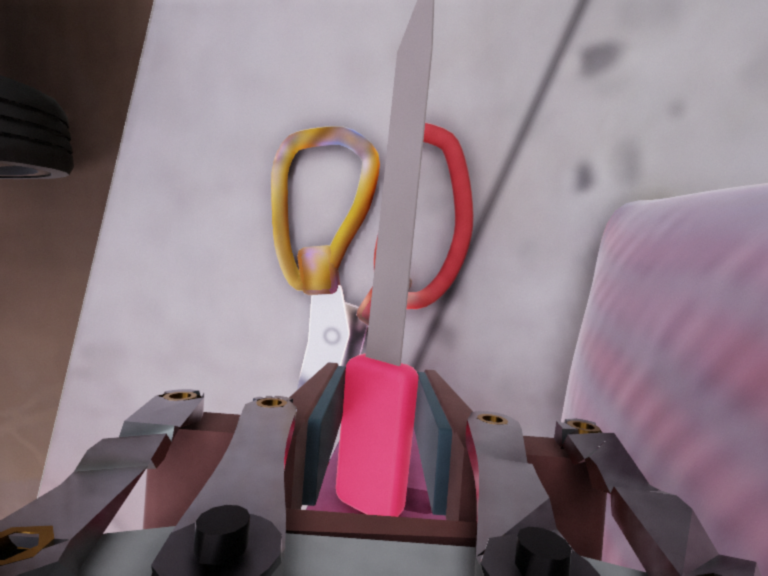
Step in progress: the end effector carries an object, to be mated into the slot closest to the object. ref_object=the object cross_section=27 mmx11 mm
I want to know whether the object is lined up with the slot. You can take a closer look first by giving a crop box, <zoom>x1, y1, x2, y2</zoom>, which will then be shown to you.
<zoom>150, 166, 560, 576</zoom>
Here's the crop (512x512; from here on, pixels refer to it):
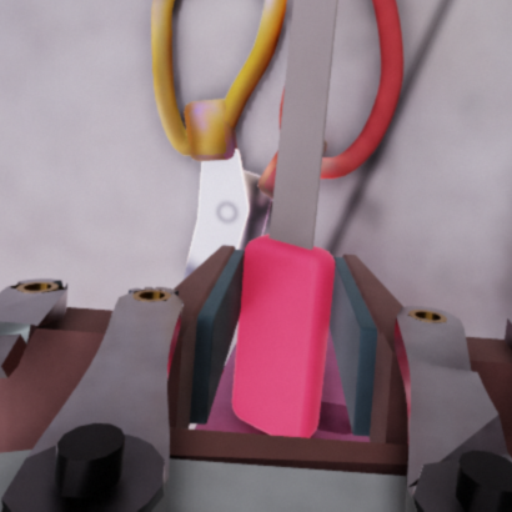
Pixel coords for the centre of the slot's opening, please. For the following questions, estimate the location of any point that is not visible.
(308,413)
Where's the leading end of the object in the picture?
(273,425)
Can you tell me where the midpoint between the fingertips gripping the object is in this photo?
(286,286)
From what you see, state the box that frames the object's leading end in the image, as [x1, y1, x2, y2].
[231, 401, 315, 453]
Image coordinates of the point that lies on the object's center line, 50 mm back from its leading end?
(287,269)
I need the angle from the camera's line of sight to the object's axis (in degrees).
53°
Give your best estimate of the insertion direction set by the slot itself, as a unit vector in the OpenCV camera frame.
[-0.08, 0.98, 0.18]
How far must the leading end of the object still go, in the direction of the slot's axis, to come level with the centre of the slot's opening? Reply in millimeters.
1.1 mm
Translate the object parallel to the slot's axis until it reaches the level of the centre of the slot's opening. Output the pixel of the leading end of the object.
(273,428)
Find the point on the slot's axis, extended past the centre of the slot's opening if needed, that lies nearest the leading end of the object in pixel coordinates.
(309,410)
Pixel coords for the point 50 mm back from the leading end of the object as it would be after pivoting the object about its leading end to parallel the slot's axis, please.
(285,272)
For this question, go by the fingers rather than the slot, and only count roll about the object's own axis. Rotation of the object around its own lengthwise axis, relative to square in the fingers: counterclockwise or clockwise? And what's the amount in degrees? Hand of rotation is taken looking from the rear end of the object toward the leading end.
clockwise, 30°
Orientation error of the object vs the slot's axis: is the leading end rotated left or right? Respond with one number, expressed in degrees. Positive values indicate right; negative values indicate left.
-1
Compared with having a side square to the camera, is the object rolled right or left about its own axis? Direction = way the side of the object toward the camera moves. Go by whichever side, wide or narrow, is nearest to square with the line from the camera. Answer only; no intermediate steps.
left
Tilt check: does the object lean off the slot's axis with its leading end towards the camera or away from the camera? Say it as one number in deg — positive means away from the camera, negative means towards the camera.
-2
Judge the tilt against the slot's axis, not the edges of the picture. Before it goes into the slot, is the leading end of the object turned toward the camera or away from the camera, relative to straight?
toward
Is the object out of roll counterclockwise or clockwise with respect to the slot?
clockwise
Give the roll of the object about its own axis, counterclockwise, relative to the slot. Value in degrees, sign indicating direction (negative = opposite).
-22
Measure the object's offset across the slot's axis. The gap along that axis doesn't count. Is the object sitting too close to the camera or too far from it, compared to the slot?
Too close
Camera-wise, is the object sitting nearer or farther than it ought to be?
nearer
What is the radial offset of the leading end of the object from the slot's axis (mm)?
13.8 mm
